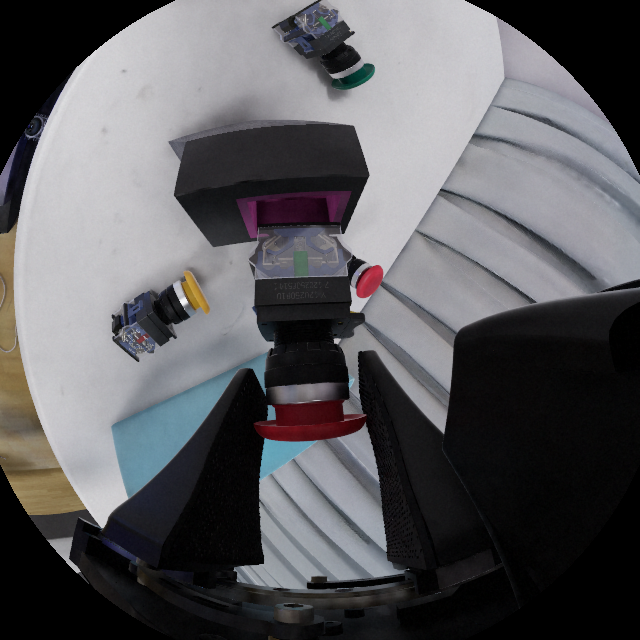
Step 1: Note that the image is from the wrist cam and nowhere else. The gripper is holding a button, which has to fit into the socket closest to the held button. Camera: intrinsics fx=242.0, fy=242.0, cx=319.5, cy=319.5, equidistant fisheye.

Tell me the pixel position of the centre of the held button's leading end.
(299, 244)

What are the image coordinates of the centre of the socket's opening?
(294, 215)

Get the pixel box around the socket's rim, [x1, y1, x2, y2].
[246, 195, 341, 234]

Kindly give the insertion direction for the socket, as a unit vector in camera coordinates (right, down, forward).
[-0.12, -0.99, 0.10]

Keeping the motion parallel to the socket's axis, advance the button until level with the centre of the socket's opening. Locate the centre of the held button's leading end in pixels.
(296, 214)

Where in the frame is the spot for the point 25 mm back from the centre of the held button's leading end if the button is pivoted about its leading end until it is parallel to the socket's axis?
(305, 300)

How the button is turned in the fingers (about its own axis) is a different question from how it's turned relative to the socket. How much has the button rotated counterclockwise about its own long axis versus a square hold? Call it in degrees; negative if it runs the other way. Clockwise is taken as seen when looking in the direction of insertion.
-11

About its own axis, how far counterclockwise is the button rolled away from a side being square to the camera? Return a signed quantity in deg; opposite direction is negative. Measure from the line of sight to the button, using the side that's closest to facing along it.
-2

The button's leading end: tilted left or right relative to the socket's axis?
right

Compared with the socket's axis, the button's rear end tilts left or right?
left

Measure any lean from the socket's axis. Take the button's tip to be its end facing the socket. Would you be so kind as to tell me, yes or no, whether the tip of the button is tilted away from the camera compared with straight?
Yes
